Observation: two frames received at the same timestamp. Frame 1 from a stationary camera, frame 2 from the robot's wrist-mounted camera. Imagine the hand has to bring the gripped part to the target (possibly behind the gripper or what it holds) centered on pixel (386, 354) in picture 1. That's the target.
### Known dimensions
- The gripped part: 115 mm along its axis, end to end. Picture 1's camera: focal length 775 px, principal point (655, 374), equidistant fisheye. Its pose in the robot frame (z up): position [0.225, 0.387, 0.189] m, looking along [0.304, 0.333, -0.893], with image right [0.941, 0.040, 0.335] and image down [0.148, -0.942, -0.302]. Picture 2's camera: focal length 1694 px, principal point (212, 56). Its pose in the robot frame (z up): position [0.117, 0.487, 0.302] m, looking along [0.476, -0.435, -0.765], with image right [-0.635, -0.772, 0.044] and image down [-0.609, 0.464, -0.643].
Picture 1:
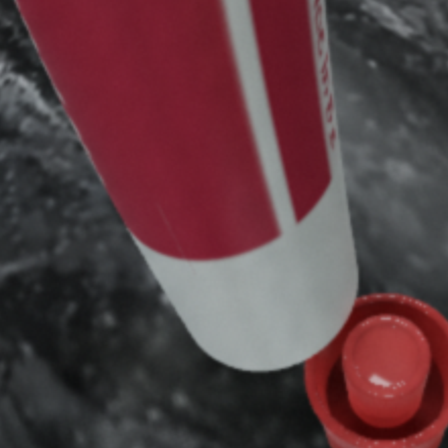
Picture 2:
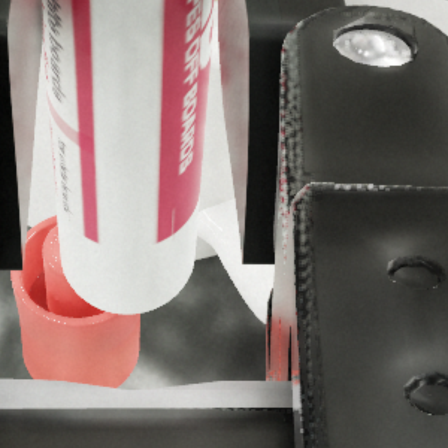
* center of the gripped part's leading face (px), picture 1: (270, 289)
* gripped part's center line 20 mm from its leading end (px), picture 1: (221, 150)
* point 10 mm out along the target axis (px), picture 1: (387, 320)
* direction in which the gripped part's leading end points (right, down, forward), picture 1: [-0.24, 0.39, 0.89]
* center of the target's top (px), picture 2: (78, 246)
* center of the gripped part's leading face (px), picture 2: (127, 254)
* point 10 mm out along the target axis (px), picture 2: (76, 204)
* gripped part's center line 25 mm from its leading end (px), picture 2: (127, 158)
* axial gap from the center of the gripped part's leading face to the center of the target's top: 12.1 mm
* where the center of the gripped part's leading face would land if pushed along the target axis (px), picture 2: (127, 305)
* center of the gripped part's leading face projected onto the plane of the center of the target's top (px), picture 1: (283, 335)
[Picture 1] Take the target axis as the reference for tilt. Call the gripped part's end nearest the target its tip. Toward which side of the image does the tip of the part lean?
Right
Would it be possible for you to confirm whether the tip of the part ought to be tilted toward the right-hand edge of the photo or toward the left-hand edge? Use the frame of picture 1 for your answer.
It ought to be tilted toward the left-hand edge.
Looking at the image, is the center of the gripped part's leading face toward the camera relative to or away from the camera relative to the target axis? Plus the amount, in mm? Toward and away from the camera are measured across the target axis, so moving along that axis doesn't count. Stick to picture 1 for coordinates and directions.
3.9 mm away
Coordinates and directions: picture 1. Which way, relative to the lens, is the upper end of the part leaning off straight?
Away from the lens
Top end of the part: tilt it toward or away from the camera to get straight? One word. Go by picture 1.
toward
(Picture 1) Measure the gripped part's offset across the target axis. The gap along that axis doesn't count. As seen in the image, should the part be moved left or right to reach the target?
Right
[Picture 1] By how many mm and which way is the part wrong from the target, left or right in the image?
10.7 mm left
